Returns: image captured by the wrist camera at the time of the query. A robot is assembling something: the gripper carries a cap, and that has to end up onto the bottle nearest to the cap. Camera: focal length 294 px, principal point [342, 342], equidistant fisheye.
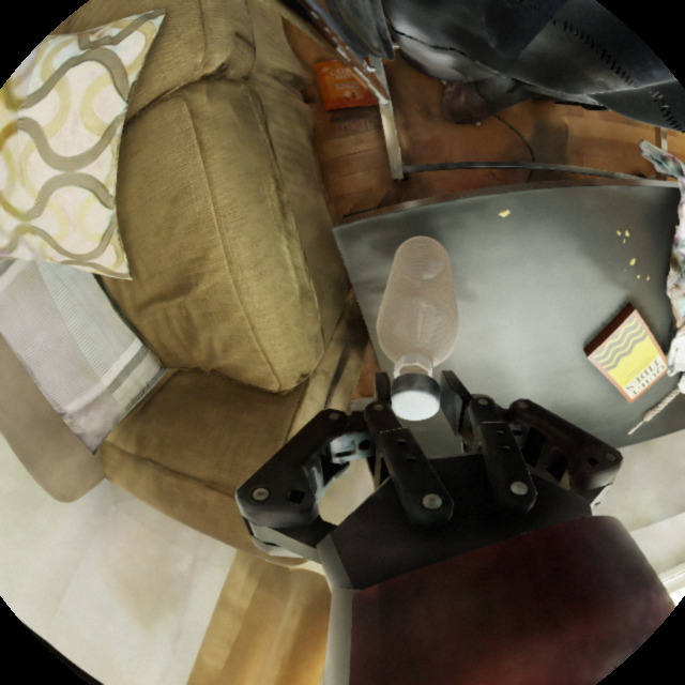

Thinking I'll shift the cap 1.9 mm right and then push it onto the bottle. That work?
Not yet. That move goes the wrong way. Swing the cap's back end 5 degrees toward the camera, pivoting on its leading end. Move the cap 1.9 mm left. Then guide it straight on.
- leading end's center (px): [414, 389]
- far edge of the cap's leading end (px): [413, 404]
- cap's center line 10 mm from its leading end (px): [413, 402]
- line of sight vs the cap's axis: 51 degrees

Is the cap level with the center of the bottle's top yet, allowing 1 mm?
no
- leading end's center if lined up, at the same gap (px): [411, 389]
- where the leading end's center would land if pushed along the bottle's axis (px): [415, 377]
